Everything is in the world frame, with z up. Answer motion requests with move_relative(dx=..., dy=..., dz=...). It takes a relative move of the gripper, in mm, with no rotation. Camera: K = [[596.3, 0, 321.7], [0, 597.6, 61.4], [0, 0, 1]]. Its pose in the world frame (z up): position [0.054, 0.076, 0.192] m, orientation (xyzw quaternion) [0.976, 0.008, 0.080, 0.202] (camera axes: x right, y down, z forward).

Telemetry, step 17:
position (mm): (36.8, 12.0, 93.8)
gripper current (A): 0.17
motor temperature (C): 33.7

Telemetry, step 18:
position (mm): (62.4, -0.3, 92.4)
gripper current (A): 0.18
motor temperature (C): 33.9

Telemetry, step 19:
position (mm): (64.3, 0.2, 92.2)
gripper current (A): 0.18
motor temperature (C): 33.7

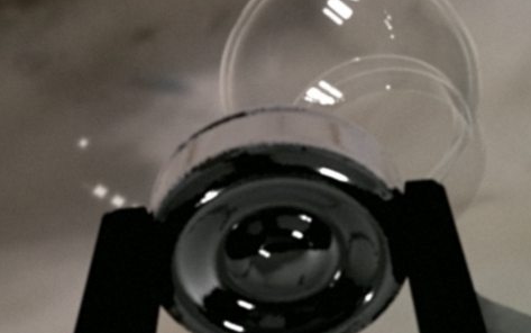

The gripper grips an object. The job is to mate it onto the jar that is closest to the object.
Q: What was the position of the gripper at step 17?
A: (36.8, 12.0, 93.8)

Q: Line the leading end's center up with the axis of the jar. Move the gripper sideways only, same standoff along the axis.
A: move_relative(dx=26.1, dy=1.5, dz=0.0)

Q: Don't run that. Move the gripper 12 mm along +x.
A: move_relative(dx=12.0, dy=0.0, dz=0.0)
